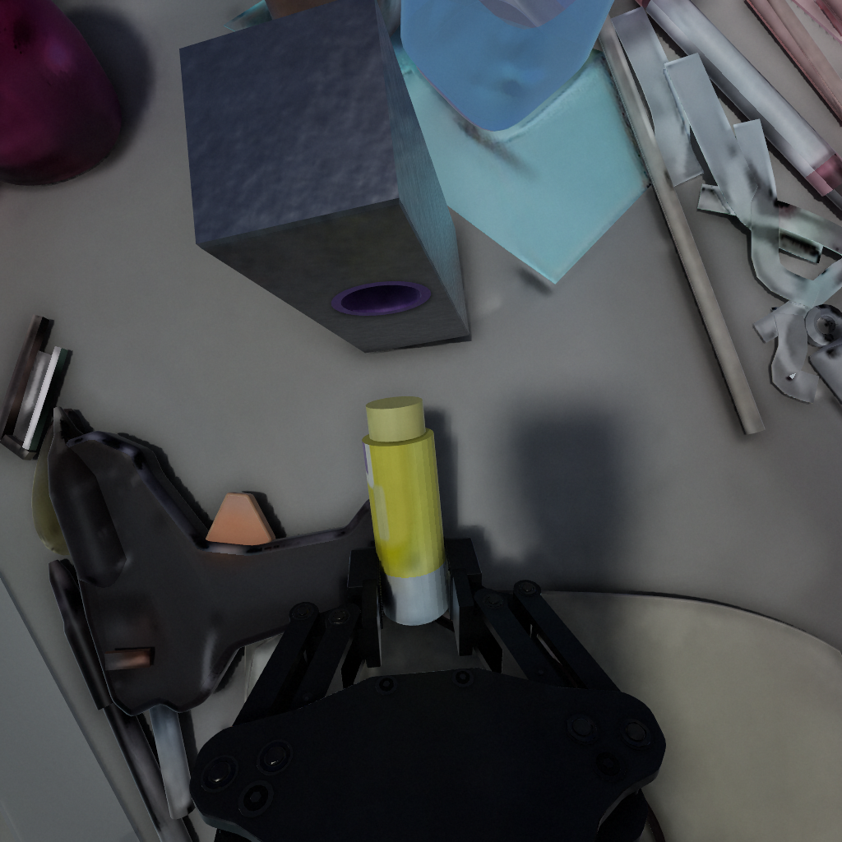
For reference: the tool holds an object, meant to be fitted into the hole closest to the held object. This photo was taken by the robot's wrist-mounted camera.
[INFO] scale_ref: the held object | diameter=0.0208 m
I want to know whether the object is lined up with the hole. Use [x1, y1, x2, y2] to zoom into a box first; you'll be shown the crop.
[210, 280, 670, 740]
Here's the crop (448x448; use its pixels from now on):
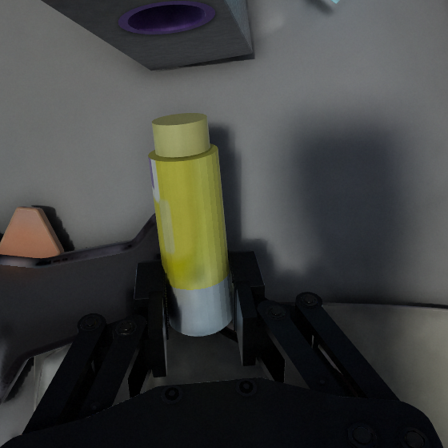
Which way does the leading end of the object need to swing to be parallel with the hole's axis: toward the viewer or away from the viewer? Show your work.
If it were straight, the object would be seen about 82° from end-on
It's seen about 101° from end-on
Its rear end leans 101 - 82 = 19° away from the viewer, so its leading end points toward the viewer
=> Away
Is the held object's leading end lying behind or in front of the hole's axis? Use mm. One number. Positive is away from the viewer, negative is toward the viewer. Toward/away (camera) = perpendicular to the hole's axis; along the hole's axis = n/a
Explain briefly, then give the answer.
Leading end at (179, 118), hole at (167, 19)
Gap along the axis ≈ 26.5 mm
Pushed straight in, it lands at (168, 30)
Its miss has a component of 11.9 px away from the viewer
Scale that way ≈ 1.1 px/mm
Offset = 11.9 / 1.1 = 10.8 mm
=> 10.8
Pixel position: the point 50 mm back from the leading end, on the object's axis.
(196, 274)
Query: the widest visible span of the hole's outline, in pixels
78 px
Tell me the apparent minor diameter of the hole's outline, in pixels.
26 px
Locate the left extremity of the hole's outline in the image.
(127, 23)
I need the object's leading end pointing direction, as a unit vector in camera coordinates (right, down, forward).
[-0.10, -0.97, -0.23]
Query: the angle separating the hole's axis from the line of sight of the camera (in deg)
71°
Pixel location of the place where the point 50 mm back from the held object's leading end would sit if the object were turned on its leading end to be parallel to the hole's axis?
(200, 293)
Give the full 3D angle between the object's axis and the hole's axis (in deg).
19°
